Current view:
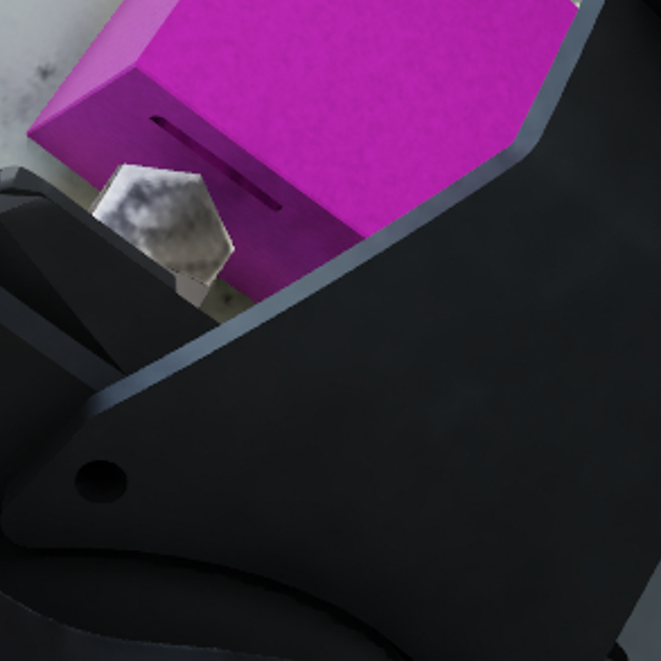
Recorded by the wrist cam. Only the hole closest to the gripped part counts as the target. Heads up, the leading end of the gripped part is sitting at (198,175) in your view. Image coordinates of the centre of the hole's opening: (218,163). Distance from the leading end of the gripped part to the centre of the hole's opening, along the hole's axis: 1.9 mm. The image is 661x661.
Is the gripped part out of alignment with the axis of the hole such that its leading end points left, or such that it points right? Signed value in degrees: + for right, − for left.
-1
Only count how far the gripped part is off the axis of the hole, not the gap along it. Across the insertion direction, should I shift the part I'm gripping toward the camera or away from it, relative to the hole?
I should shift it toward the camera.
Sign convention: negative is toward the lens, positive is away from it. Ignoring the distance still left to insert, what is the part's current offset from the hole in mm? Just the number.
6
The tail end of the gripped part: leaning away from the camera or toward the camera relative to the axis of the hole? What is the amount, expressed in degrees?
Toward, 3 degrees
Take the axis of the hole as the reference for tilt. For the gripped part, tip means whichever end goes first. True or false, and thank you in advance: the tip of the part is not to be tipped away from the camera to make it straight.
True
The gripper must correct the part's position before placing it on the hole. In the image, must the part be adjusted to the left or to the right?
To the right
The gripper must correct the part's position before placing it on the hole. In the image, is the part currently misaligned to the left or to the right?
To the left
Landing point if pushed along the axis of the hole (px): (203,166)
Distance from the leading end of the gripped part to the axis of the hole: 6 mm
